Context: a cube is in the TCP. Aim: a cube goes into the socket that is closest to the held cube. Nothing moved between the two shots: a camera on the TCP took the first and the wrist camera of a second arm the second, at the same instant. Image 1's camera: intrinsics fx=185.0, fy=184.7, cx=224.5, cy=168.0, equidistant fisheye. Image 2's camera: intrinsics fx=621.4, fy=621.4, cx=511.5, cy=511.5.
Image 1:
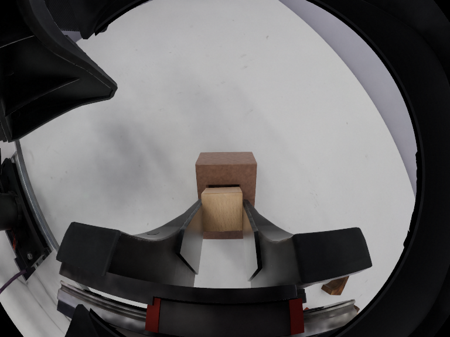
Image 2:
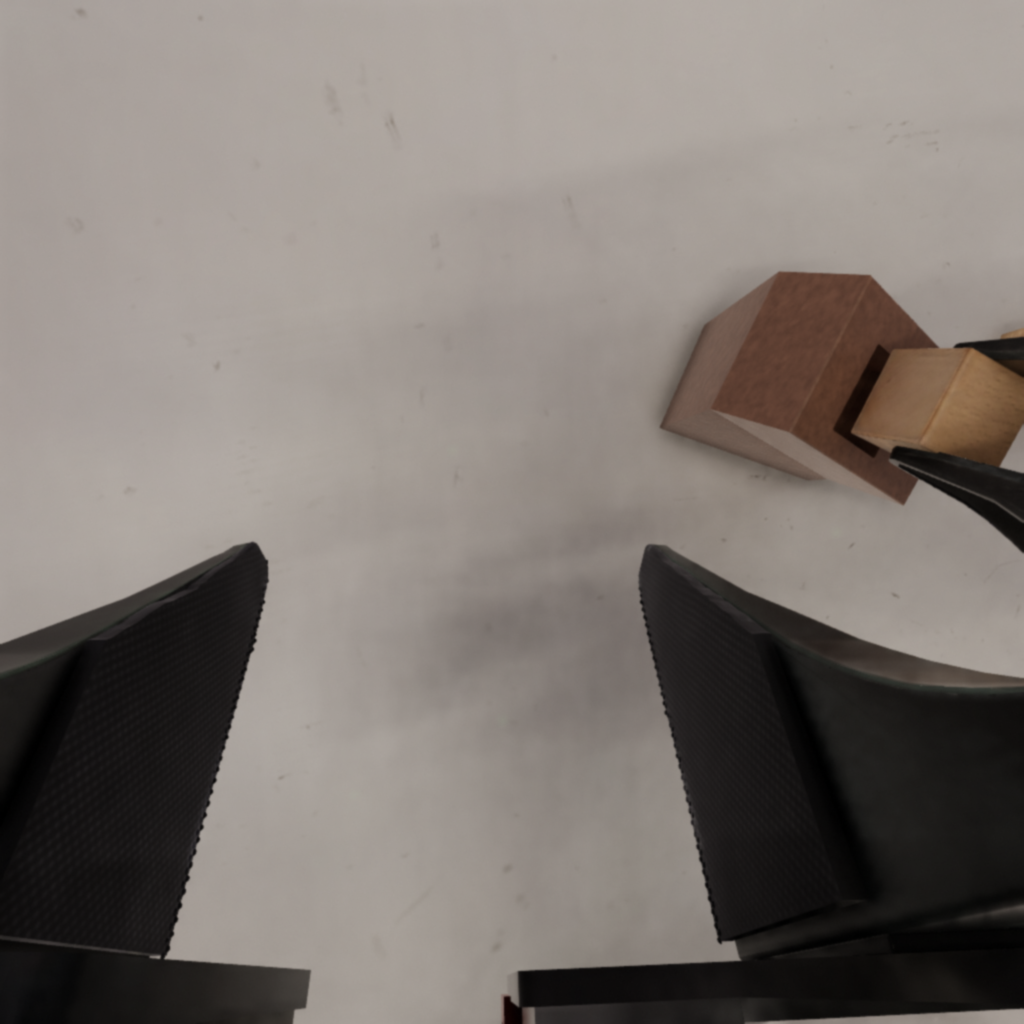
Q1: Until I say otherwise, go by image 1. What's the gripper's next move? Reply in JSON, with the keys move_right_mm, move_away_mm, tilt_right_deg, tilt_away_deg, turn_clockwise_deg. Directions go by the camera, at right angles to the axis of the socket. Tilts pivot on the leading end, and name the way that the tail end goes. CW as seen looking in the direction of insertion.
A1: {"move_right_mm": 0.1, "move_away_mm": 2.0, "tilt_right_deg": 1, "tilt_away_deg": 20, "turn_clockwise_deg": 1}

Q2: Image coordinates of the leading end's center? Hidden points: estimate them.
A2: (223, 203)

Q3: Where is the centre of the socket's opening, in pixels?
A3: (223, 199)

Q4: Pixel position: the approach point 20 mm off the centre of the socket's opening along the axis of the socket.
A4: (223, 211)

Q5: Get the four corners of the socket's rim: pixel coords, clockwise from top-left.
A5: (205, 184), (240, 184), (240, 212), (207, 212)

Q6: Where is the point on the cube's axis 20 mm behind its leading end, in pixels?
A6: (222, 209)

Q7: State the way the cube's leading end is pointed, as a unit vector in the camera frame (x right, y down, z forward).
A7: [0.02, -0.04, 1.00]

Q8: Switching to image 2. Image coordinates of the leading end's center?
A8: (903, 408)

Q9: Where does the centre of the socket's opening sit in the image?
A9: (876, 403)

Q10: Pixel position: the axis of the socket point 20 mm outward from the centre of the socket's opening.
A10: (932, 416)

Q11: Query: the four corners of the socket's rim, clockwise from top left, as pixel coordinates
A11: (878, 343), (917, 379), (873, 458), (832, 429)

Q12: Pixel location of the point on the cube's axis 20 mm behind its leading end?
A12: (953, 413)

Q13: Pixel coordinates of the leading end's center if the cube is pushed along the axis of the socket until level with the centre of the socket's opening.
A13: (873, 401)

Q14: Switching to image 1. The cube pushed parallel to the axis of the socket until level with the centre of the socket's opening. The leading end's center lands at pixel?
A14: (223, 197)

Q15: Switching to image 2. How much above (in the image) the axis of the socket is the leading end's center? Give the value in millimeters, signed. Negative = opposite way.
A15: 0.5
